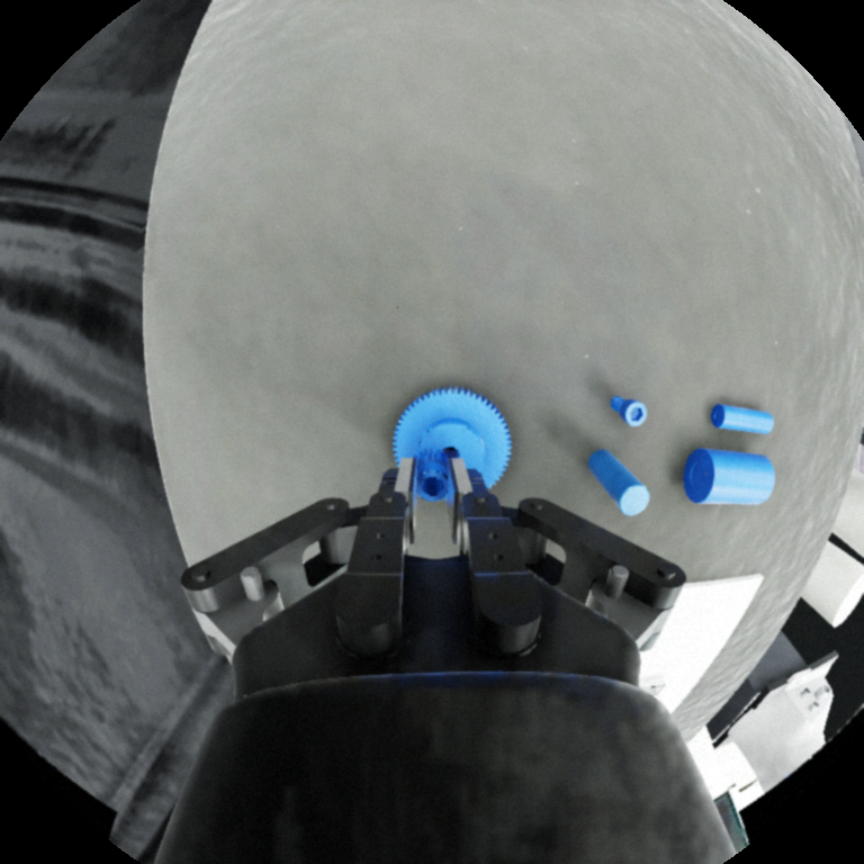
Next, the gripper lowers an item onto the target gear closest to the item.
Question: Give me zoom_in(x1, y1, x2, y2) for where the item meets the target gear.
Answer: zoom_in(350, 380, 520, 550)
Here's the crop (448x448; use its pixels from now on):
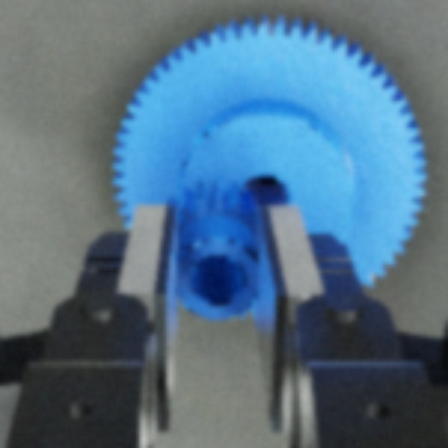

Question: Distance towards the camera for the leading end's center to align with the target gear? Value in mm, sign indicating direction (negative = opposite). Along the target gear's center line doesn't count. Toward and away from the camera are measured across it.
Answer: 7.9

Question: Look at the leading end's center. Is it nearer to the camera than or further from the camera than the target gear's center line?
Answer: further

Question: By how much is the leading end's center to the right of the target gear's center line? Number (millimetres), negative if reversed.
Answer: -7.7

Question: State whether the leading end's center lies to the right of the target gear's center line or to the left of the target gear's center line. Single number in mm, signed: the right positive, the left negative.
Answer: -7.7
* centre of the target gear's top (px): (265, 198)
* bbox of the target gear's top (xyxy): [177, 112, 352, 279]
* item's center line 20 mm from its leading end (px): (217, 280)
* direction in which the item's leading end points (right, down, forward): [-0.03, -0.29, 0.96]
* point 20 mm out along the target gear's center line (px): (258, 239)
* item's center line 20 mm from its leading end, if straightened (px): (202, 278)
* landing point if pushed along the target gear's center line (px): (216, 228)
